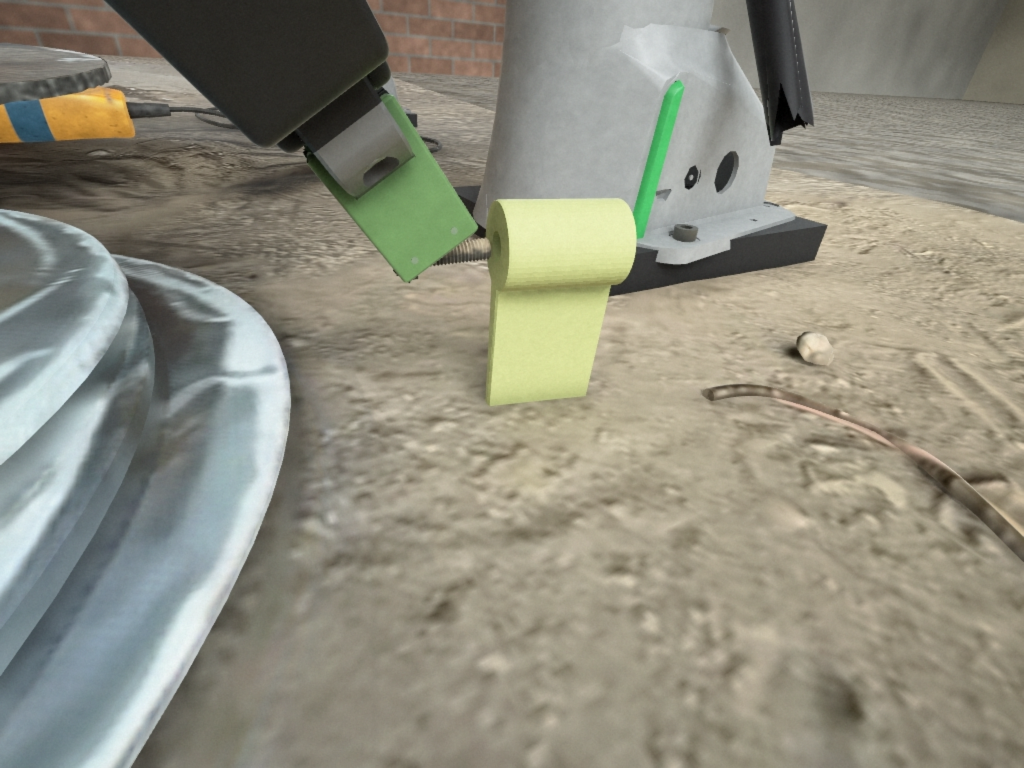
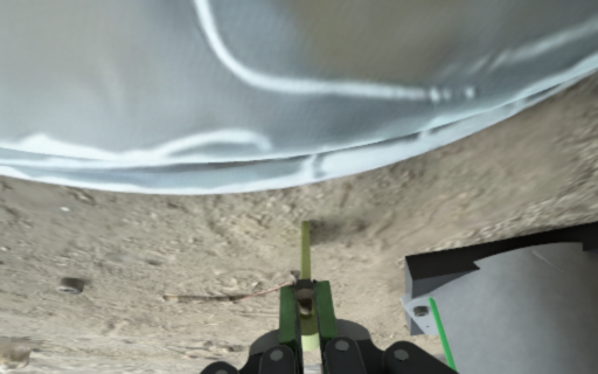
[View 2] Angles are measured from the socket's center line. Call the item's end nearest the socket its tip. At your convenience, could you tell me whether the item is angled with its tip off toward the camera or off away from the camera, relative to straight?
Toward

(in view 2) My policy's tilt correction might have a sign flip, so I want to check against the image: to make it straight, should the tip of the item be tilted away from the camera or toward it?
The tip should be tilted away from the camera.

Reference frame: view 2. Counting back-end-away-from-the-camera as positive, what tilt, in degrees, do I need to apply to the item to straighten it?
-5 degrees
